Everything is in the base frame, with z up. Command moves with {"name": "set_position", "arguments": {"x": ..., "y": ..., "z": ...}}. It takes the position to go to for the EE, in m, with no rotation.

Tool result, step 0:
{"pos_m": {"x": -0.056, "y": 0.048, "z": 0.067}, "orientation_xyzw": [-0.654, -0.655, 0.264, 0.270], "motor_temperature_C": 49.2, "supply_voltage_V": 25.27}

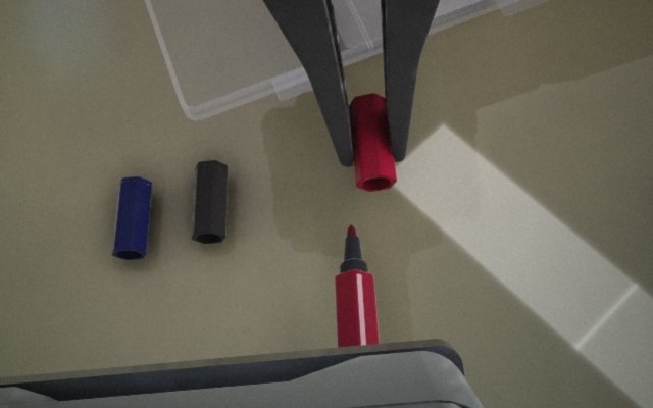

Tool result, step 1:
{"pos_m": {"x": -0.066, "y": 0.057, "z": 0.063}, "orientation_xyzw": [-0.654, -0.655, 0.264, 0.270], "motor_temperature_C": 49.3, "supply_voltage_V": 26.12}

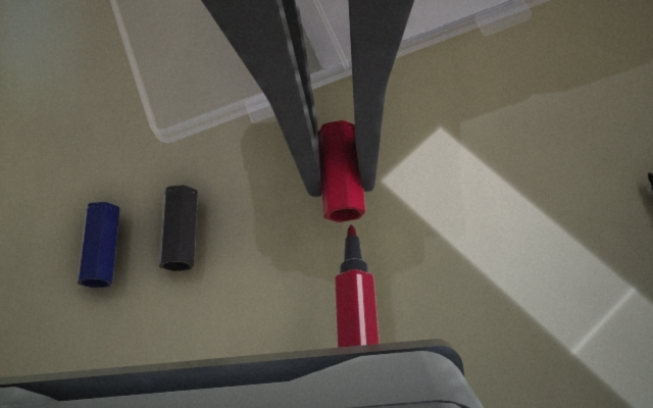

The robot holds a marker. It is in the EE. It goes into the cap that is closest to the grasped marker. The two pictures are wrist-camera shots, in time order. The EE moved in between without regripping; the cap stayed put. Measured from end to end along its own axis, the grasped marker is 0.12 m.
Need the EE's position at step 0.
{"x": -0.056, "y": 0.048, "z": 0.067}
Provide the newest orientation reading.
[-0.654, -0.655, 0.264, 0.270]
